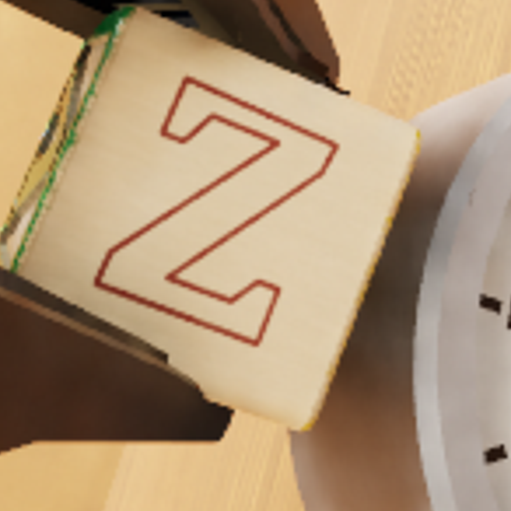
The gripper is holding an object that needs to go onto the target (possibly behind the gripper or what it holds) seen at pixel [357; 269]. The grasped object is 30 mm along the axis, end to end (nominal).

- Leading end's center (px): (326,260)
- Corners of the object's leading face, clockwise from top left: (337,122), (430,130), (312,439), (240,369)
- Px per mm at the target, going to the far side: 3.7
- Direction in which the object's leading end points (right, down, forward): [0.88, 0.40, 0.27]
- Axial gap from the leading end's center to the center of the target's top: 3.7 mm
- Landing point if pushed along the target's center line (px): (358,272)
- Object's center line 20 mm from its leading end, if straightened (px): (145,191)
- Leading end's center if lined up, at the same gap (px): (325,257)

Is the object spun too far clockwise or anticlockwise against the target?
clockwise

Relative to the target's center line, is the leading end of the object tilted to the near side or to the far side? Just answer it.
Near side

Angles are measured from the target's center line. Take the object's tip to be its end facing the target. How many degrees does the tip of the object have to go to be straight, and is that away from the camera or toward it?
3°, away from the camera
